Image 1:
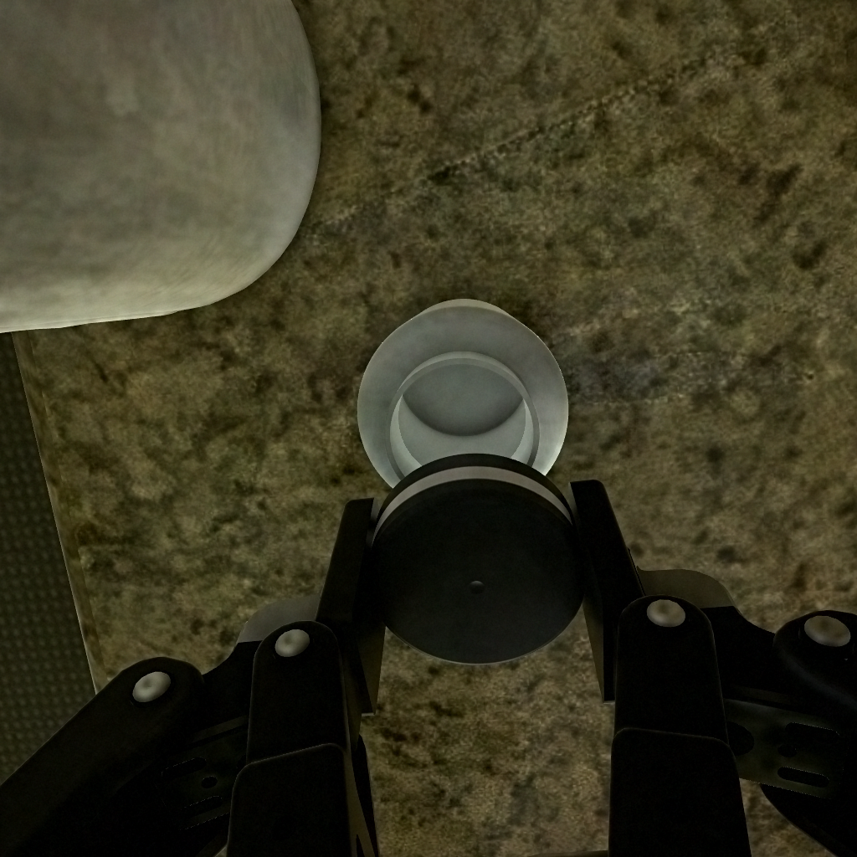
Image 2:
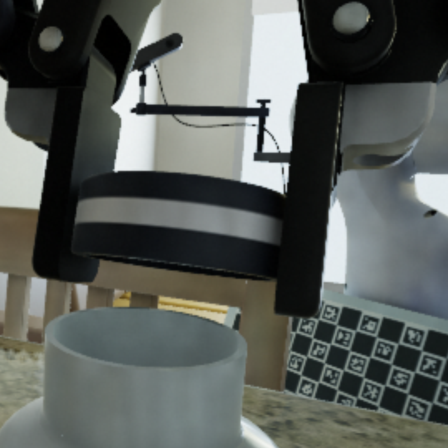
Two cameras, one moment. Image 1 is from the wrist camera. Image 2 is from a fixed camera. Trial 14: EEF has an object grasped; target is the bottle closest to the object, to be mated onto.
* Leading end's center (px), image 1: [474, 539]
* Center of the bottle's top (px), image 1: [461, 435]
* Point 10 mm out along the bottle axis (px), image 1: [460, 447]
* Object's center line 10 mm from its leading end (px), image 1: [475, 571]
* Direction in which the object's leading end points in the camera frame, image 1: [0.04, -0.44, 0.90]
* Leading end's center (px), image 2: [174, 267]
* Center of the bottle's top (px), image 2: [143, 333]
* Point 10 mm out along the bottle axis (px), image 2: [146, 272]
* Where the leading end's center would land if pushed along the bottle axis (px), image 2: [172, 304]
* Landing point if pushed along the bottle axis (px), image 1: [474, 526]

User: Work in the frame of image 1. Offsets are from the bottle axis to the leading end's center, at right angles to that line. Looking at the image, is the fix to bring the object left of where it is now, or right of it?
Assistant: The fix is to bring it left.

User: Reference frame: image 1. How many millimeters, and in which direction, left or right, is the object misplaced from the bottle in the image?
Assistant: 2 mm, right

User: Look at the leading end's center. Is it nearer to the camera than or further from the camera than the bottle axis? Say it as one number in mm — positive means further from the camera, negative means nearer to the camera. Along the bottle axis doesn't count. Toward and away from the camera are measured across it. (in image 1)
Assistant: +20

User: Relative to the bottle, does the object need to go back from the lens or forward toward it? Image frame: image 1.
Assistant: Forward toward the lens, 20 mm.

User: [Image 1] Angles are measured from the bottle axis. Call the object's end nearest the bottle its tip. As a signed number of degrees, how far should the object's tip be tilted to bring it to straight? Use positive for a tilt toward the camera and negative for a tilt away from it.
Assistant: -14°

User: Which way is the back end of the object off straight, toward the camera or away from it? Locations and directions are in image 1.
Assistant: Away from the camera, by 14°.

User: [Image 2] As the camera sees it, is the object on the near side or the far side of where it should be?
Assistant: the far side

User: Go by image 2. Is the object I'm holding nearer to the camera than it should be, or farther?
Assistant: It's farther than it should be.
